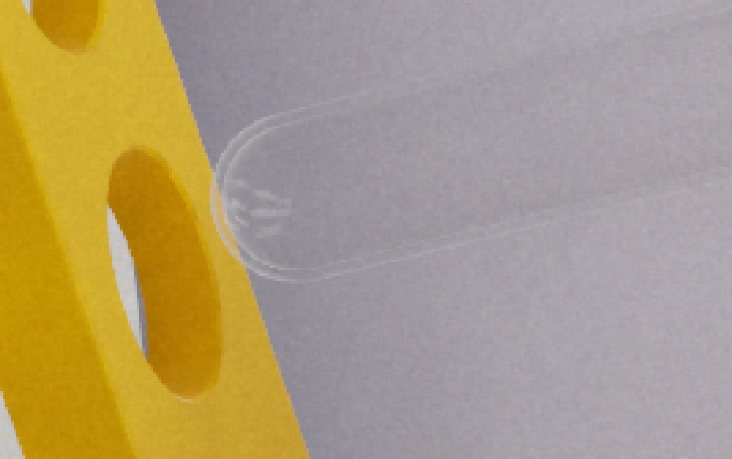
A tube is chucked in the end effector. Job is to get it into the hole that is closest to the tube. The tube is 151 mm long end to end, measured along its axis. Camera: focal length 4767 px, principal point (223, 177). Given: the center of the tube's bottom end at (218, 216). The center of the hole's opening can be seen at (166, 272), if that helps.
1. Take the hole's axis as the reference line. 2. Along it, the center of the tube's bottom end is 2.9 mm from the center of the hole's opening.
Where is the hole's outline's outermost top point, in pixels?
(133, 147)
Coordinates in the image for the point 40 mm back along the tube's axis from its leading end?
(646, 108)
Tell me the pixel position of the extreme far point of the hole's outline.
(210, 260)
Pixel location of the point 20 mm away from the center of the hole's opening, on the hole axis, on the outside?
(378, 218)
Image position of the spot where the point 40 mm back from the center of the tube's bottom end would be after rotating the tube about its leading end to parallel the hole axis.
(646, 105)
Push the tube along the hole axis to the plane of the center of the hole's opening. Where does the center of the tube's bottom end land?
(188, 224)
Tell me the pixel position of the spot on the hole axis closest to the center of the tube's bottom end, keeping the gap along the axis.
(196, 264)
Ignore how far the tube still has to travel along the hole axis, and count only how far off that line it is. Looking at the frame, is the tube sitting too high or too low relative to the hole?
Too high
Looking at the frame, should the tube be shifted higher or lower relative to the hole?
Lower
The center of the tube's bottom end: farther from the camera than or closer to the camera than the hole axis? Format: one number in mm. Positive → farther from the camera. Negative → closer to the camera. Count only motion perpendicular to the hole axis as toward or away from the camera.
+8.2
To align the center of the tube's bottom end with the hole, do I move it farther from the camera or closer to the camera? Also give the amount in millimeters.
closer, 8.2 mm
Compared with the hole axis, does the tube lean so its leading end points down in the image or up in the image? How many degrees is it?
0 deg
